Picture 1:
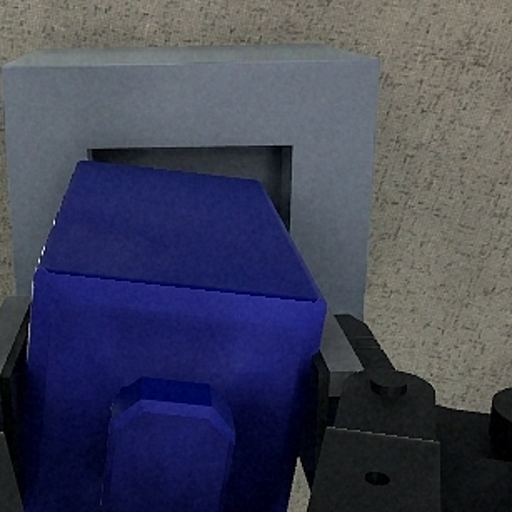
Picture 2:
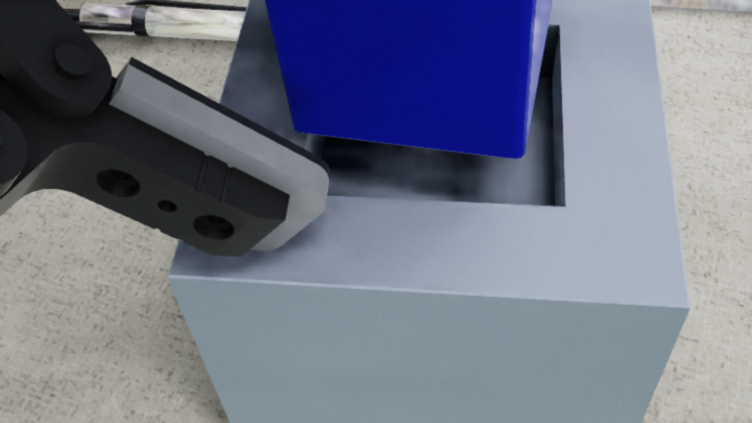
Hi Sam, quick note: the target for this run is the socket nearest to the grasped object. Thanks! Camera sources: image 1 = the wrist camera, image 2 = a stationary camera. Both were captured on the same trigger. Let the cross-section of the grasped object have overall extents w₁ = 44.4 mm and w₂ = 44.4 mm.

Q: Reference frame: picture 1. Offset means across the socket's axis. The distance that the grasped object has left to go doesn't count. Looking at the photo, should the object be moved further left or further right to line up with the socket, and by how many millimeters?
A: Further right, 8.0 mm
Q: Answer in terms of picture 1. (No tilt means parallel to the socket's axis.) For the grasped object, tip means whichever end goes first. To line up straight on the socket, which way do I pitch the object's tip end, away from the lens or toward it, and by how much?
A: Away from the lens, 2°
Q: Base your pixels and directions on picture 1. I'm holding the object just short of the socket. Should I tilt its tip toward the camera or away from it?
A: Away from the camera.
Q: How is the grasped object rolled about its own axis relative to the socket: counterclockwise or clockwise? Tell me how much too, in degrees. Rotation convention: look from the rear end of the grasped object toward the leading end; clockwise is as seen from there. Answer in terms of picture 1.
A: Clockwise, 8 deg
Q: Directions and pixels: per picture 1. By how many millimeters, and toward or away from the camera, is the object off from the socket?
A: 1.4 mm away from the camera.
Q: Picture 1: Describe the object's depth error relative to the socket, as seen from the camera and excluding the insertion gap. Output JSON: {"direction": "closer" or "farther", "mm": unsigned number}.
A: {"direction": "farther", "mm": 1.4}
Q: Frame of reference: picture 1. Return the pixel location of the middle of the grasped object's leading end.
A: [158, 257]
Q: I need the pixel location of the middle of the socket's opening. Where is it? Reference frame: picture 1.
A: [189, 245]
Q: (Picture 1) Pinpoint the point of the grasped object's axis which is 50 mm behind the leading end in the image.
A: [161, 343]
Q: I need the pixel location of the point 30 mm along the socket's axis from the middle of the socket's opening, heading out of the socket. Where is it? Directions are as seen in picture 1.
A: [196, 285]
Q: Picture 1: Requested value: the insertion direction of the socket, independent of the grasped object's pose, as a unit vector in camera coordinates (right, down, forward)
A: [0.01, -0.29, 0.96]
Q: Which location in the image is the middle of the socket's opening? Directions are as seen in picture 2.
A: [436, 104]
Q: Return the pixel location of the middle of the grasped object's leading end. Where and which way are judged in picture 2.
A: [428, 67]
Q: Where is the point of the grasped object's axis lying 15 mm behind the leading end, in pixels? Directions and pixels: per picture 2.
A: [425, 8]
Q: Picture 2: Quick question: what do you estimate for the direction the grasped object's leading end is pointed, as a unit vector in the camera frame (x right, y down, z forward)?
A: [0.08, 0.61, 0.79]
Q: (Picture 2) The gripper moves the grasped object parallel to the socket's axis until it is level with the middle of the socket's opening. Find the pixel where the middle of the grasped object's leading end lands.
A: [428, 76]
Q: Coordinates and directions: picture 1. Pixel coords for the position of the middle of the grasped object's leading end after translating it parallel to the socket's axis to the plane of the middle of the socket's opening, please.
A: [158, 254]
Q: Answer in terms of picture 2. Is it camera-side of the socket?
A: No.
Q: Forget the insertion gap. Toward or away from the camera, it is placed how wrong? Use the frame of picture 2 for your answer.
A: Too far away from the camera
